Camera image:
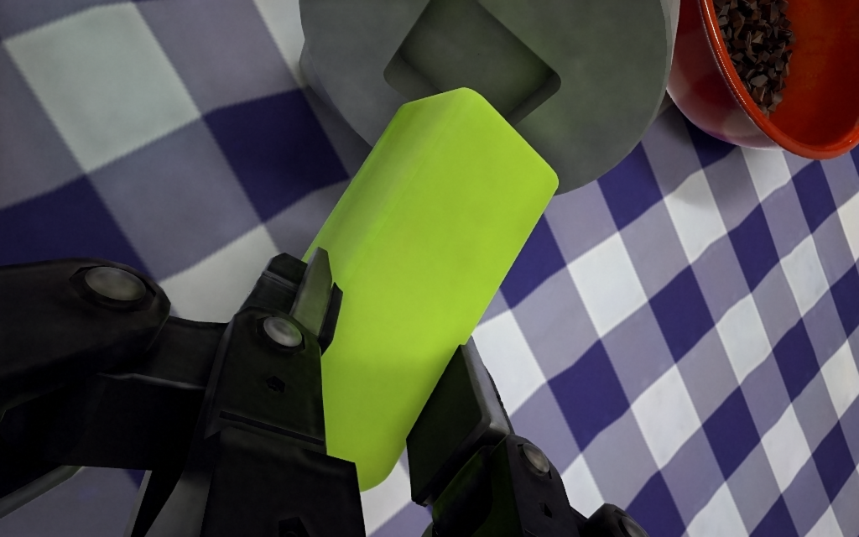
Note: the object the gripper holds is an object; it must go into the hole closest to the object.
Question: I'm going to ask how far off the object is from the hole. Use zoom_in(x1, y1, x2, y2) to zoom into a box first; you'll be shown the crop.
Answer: zoom_in(210, 0, 720, 510)
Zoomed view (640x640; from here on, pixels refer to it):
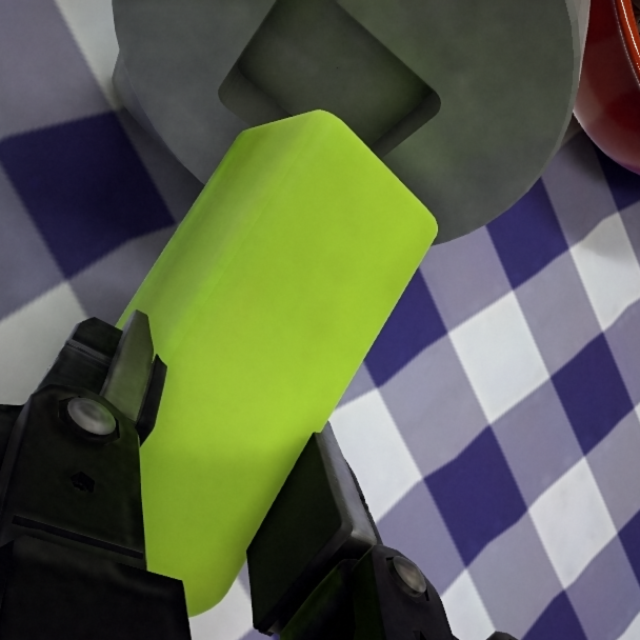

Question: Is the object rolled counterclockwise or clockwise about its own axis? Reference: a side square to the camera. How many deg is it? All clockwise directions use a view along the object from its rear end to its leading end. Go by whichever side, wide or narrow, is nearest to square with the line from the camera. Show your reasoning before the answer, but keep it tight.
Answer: Across its leading end, its midline runs from [280, 114] to [391, 221]
Square to the camera, that would run from [268, 126] to [410, 217]
So it's rolled about 27° clockwise
Final answer: clockwise, 27 degrees

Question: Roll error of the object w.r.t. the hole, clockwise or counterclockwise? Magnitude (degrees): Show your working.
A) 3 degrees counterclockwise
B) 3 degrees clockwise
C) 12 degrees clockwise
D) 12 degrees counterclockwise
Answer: Across its leading end, its midline runs from [280, 114] to [391, 221]
Matched to the hole, that would run from [273, 118] to [401, 221]
So it's rolled about 12° clockwise
Final answer: C

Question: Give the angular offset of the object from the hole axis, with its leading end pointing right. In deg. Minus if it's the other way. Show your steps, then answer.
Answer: Leading end at [340, 172]
50 mm back along its center line: [203, 393]
If it were straight, that would be at [245, 396]
The difference has a component of 37.2 px left
At about 5.91 px/mm, that's 37.2 / 5.91 = 6.3 mm
Its rear end leans asin(6.3 / 50) = 7° that way, so its leading end points right
Final answer: 7

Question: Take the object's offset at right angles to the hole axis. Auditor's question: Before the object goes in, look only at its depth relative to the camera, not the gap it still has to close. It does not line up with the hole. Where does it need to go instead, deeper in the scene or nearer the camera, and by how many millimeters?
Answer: Nearer the camera, 2.5 mm

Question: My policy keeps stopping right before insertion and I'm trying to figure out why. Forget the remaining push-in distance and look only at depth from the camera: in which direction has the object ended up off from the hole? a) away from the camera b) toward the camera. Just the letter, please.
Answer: a

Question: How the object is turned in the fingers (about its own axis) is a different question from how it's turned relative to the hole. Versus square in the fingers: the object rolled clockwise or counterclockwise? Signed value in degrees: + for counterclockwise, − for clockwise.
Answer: -13

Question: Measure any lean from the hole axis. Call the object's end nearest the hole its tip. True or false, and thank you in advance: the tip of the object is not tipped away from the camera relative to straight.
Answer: True

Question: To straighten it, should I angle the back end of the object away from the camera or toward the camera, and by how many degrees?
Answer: Toward the camera, 23 degrees
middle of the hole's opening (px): [321, 100]
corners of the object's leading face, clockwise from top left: [242, 125], [330, 99], [448, 223], [346, 220]
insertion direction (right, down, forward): [0.34, -0.82, 0.46]
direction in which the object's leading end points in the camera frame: [0.52, -0.85, 0.09]
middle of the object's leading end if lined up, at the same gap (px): [301, 142]
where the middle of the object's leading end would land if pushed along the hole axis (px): [358, 129]
